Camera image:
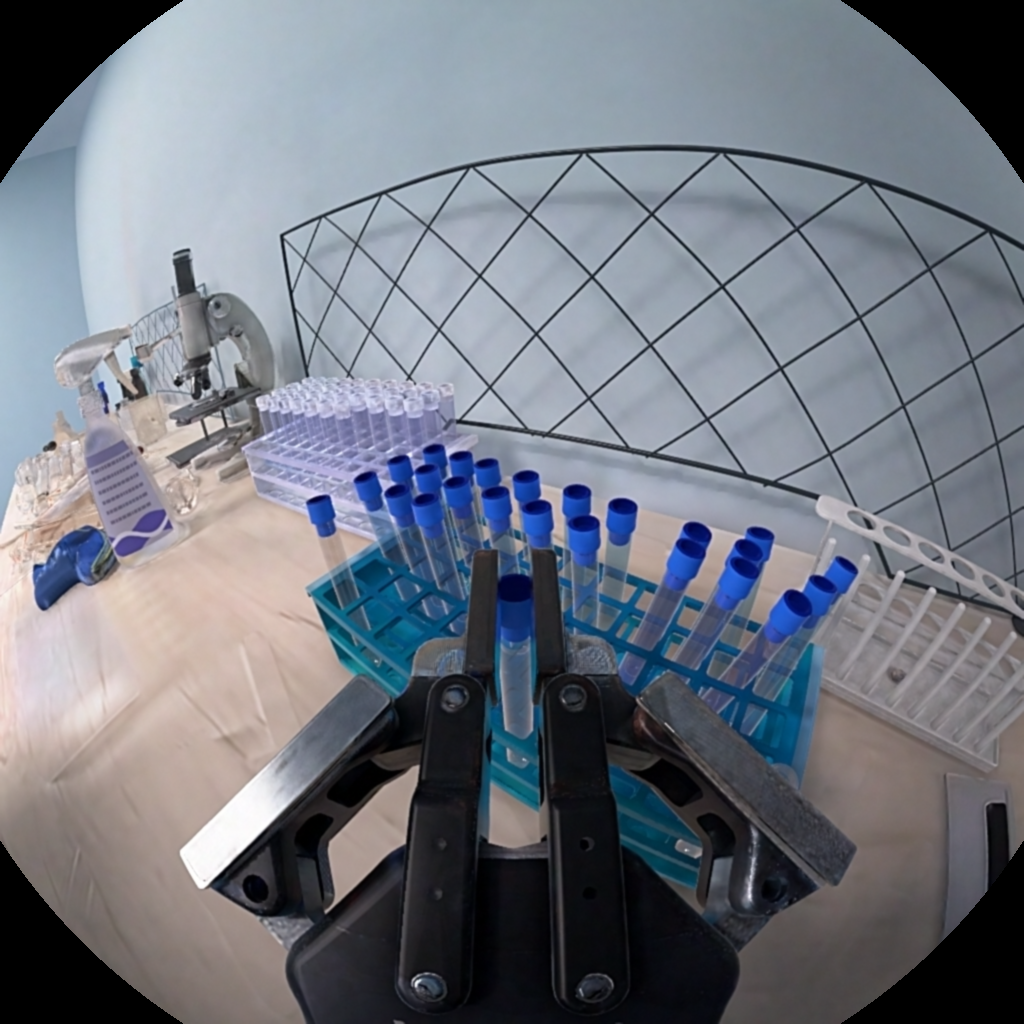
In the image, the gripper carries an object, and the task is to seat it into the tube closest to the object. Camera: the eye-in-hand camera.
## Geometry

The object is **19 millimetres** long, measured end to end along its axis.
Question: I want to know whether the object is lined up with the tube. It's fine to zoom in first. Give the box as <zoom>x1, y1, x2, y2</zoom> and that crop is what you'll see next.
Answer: <zoom>470, 570, 570, 670</zoom>
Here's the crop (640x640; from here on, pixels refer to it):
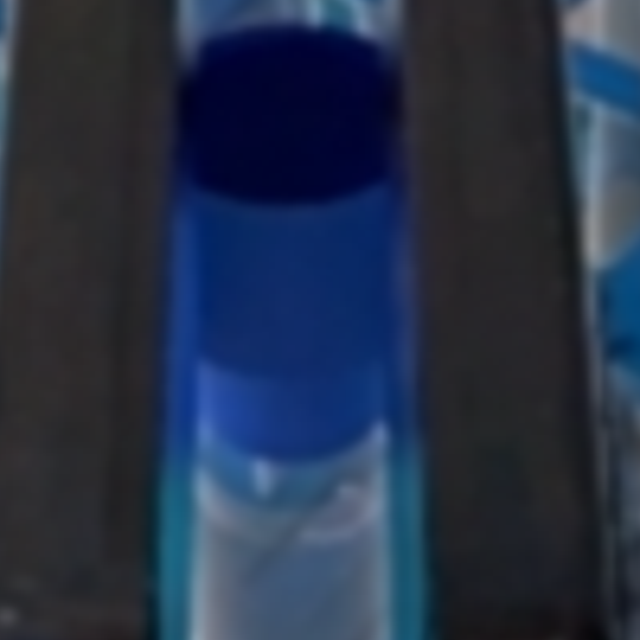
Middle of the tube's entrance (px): [292, 435]
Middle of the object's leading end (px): [293, 401]
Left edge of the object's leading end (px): [191, 403]
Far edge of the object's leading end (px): [290, 330]
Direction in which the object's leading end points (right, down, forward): [0.02, 0.87, 0.49]
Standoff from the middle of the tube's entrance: 2.7 mm
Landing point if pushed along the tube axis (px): [294, 436]
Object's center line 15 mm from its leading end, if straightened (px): [285, 185]
